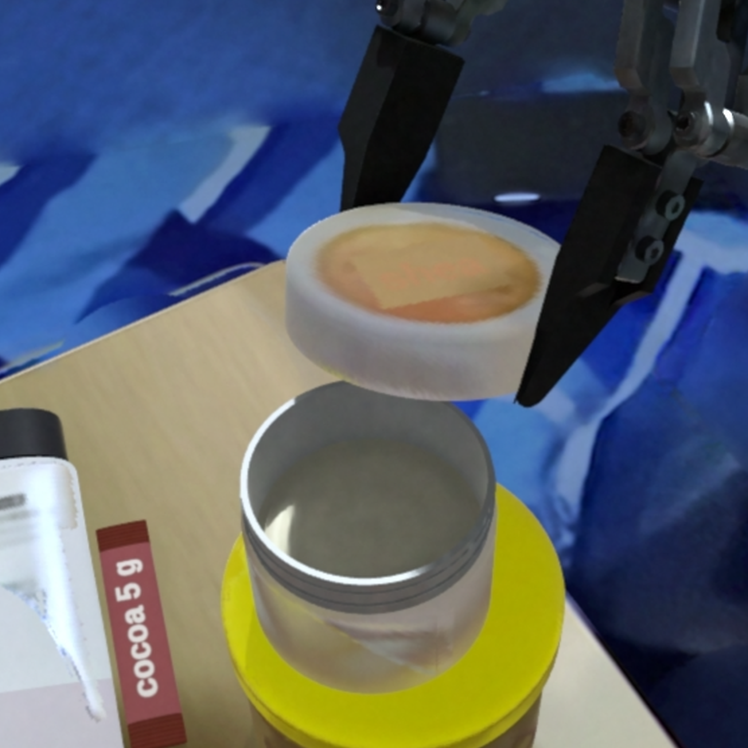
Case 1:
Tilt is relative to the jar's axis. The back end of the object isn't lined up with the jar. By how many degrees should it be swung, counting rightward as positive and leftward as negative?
-5.0°
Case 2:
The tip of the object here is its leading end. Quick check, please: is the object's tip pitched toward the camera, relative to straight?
Yes
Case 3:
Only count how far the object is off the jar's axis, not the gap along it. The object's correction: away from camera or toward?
Toward the camera.
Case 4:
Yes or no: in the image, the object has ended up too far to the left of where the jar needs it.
No
